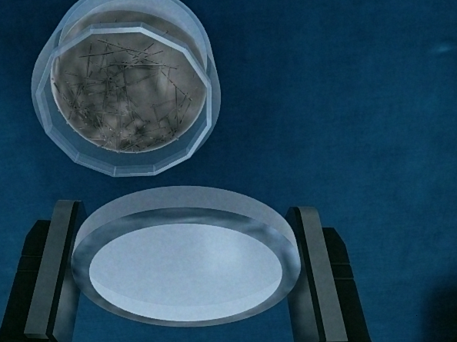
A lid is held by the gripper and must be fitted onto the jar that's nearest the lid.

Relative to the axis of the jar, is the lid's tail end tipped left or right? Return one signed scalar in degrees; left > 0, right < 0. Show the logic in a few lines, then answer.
Leading end at [185, 256]
10 mm back along its center line: [185, 289]
If it were straight, that would be at [186, 286]
The difference has a component of 0.7 px left
At about 3.77 px/mm, that's 0.7 / 3.77 = 0.2 mm
Its tail end leans asin(0.2 / 10) = 1° that way, so its leading end points right
Answer: 1
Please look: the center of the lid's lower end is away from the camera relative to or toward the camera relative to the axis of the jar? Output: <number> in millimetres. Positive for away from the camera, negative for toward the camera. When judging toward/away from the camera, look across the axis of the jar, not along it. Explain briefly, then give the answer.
Leading end at [185, 256], jar at [125, 110]
Gap along the axis ≈ 35.0 mm
Pushed straight on, it lands at [182, 176]
Its miss has a component of 63.1 px away from the camera
Scale that way ≈ 2.44 px/mm
Offset = 63.1 / 2.44 = 25.9 mm
Answer: 25.9
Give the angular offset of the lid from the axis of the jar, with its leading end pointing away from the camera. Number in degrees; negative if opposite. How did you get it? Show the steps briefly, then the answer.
If it were straight, the lid would be seen about 50° from end-on
It's seen about 59° from end-on
Its tail end leans 59 - 50 = 9° away from the camera, so its leading end points toward the camera
Answer: -9
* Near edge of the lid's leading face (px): [195, 185]
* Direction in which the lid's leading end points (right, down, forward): [0.01, -0.68, 0.73]
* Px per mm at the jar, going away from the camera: 2.7
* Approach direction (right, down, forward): [-0.02, -0.57, 0.82]
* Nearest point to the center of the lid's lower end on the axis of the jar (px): [113, 184]
